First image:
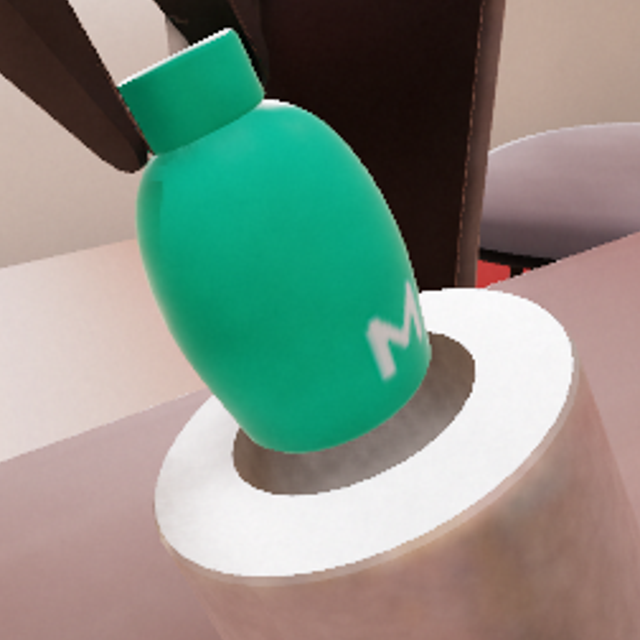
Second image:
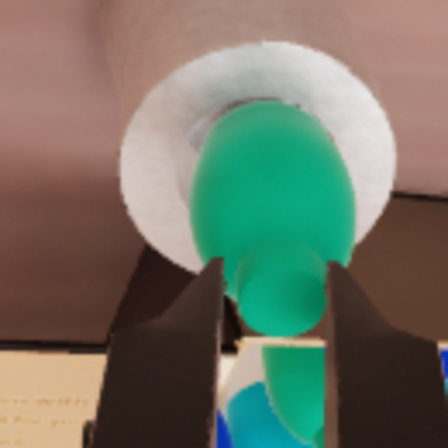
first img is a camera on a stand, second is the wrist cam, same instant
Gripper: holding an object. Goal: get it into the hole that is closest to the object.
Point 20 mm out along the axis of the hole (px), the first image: (274, 247)
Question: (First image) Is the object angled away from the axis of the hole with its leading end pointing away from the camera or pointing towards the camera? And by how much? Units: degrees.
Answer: Away, 1°
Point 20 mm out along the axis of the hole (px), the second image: (266, 237)
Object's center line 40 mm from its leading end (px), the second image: (282, 300)
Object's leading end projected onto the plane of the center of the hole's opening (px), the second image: (266, 156)
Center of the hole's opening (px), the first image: (349, 403)
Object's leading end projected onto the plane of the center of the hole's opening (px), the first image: (339, 391)
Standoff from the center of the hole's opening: 0 mm
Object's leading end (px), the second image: (266, 156)
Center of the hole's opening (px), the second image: (258, 171)
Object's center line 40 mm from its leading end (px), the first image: (177, 65)
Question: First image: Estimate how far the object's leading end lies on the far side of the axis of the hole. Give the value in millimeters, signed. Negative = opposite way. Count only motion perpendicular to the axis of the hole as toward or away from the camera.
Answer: +3
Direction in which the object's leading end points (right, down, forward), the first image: [0.42, 0.85, 0.32]
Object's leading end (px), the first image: (338, 390)
